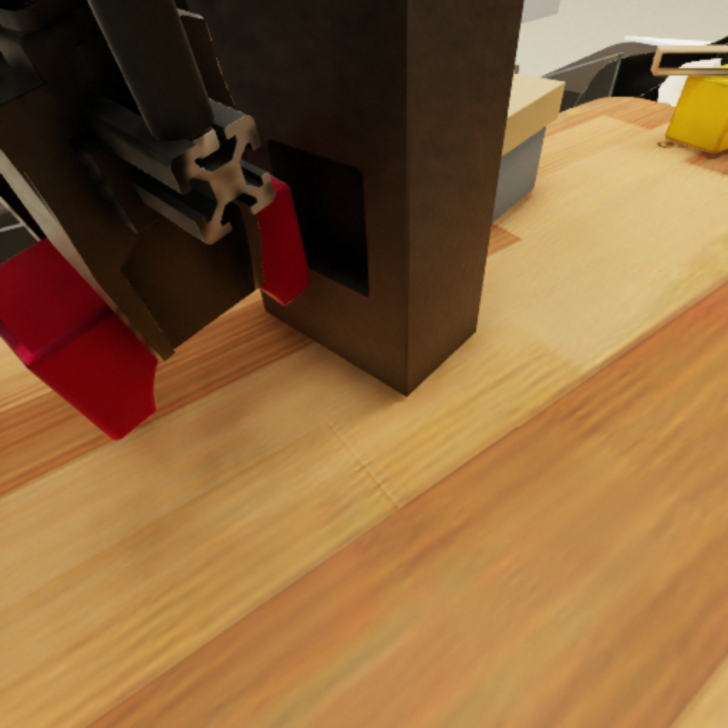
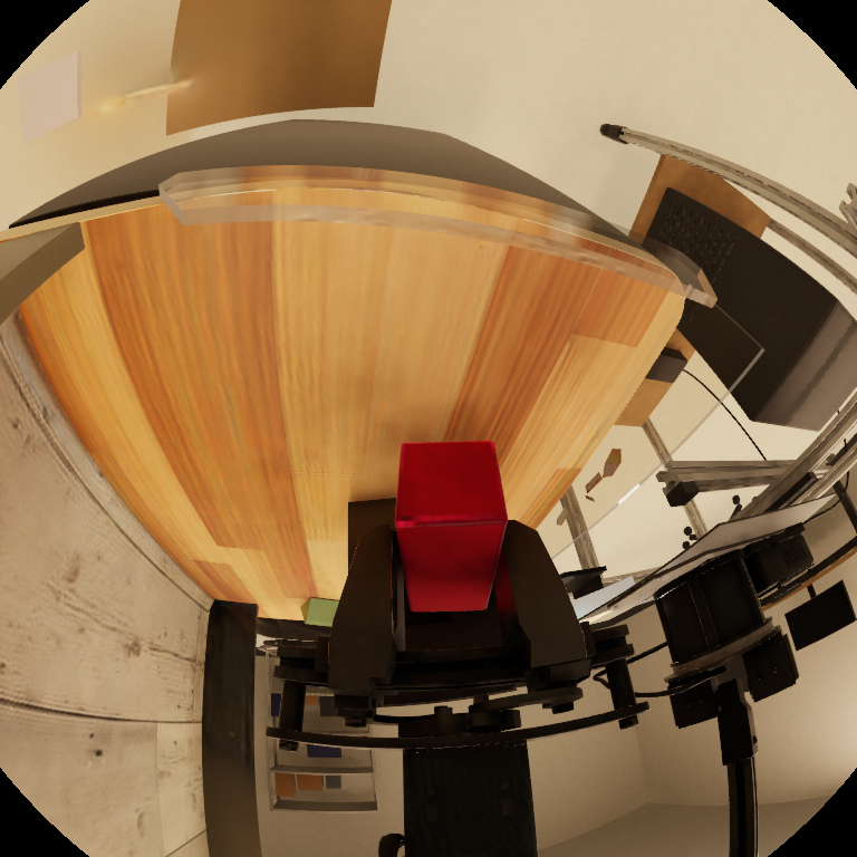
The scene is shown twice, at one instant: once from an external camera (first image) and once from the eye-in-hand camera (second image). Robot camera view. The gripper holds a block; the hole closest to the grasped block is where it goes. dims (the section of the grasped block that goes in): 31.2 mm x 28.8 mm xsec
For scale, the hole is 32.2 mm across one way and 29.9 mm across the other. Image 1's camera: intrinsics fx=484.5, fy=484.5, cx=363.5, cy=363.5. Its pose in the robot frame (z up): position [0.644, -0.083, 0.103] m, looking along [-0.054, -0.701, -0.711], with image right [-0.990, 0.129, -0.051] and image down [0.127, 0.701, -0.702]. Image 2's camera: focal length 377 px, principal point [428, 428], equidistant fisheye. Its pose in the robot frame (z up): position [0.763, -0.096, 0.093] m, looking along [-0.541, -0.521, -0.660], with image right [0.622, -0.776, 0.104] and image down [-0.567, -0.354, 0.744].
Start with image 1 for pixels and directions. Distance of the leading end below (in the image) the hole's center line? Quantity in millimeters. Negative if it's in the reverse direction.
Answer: -7.2
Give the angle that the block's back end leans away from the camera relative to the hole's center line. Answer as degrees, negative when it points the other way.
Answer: 5.6
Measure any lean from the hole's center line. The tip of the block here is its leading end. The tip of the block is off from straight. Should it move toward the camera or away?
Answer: away
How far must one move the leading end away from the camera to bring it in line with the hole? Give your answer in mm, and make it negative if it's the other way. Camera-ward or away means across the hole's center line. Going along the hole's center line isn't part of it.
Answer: -12.9
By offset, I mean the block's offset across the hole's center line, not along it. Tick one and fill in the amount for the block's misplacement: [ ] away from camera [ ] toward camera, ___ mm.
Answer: Away from camera, 12.9 mm
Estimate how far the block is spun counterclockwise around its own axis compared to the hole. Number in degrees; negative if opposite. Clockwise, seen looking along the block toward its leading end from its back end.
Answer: -6.1
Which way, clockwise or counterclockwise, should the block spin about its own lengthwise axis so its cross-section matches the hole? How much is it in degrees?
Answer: Counterclockwise, 6.1°
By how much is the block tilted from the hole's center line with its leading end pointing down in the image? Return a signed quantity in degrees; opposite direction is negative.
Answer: -6.3
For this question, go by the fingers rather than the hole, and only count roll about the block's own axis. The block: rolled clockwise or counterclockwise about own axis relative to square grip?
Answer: Clockwise
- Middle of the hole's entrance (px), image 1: [319, 221]
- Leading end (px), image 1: [264, 215]
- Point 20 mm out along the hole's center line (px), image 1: [254, 258]
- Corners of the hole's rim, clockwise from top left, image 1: [266, 137], [362, 169], [369, 298], [289, 258]
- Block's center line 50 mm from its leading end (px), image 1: [87, 339]
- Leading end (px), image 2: [447, 577]
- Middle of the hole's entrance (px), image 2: [411, 587]
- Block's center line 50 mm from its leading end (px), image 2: [449, 500]
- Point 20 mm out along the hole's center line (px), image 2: [407, 571]
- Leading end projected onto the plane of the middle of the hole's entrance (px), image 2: [447, 581]
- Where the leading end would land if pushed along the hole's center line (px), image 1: [279, 207]
